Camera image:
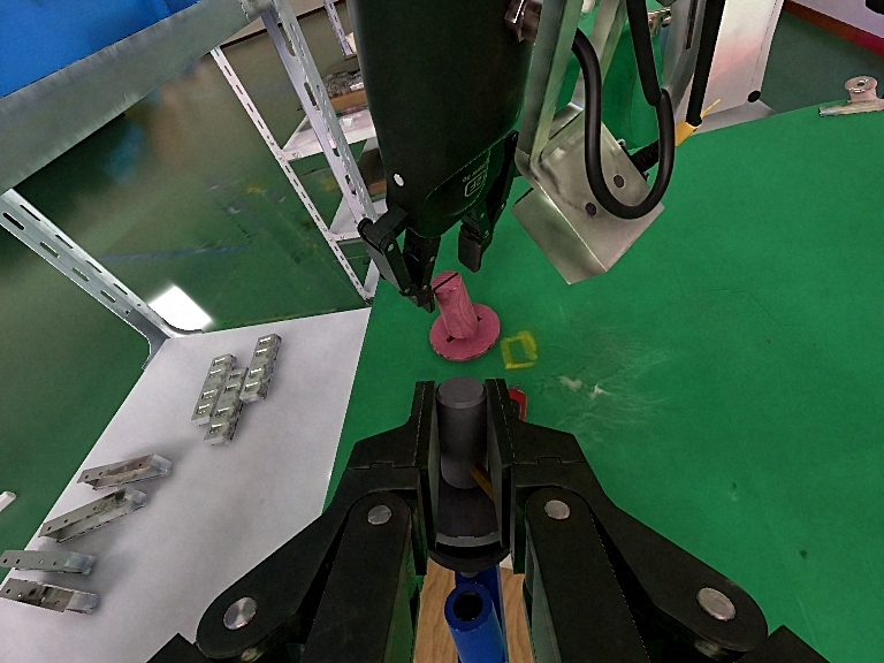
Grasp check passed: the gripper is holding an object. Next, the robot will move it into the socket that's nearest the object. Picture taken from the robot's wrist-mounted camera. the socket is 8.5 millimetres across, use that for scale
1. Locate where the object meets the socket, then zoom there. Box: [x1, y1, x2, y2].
[390, 480, 540, 630]
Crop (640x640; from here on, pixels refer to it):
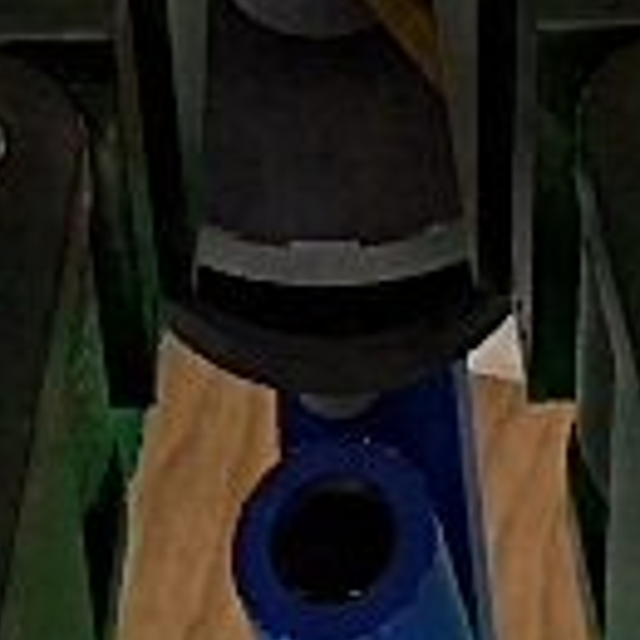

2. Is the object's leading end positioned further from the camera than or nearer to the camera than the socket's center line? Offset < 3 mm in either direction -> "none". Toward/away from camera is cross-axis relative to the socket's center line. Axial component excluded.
Further

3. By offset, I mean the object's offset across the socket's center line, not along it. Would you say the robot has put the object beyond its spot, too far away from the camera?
Yes

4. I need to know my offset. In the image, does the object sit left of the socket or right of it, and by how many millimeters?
Right of it, 4.5 mm

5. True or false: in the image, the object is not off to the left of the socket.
True

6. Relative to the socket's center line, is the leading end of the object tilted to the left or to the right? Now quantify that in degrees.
Left, 9°

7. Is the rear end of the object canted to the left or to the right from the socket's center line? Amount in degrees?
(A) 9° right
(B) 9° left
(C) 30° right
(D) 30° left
A

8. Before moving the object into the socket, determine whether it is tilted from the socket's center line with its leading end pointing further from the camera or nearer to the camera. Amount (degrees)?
Further, 10°

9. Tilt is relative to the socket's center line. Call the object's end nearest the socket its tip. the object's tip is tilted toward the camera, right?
no

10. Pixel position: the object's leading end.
(336, 375)

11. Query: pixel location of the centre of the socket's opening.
(332, 536)

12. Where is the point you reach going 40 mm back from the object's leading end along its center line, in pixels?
(322, 44)

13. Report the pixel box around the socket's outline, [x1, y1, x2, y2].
[280, 482, 386, 594]

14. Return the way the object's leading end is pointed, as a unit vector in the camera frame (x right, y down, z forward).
[0.06, 0.89, 0.46]

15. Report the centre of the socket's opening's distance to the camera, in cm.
16.2 cm

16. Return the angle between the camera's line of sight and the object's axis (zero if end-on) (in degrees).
31°

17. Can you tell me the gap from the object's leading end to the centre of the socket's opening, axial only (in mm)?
5.4 mm

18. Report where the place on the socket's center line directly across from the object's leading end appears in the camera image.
(317, 490)

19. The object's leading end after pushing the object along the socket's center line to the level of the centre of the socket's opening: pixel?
(351, 419)
